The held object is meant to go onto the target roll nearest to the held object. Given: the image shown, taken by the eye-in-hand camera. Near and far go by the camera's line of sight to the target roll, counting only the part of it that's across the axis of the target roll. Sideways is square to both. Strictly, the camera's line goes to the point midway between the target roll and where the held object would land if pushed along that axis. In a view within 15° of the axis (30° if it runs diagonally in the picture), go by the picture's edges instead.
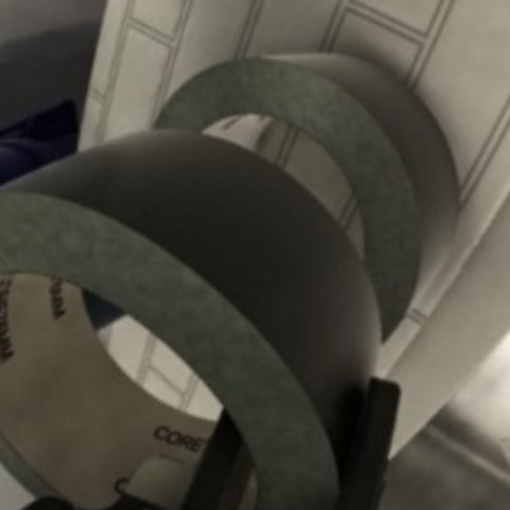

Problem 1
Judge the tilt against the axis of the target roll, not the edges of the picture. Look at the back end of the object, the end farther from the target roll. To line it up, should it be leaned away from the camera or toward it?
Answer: Away
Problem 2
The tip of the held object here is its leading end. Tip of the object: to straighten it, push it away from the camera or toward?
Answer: Toward
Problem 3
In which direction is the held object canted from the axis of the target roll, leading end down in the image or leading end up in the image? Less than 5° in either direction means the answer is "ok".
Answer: Up
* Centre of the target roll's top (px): (257, 228)
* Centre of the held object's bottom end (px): (189, 319)
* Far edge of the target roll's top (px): (168, 286)
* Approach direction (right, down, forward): [0.56, -0.27, 0.78]
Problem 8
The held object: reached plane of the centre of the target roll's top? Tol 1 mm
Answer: No
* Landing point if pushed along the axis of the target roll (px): (269, 267)
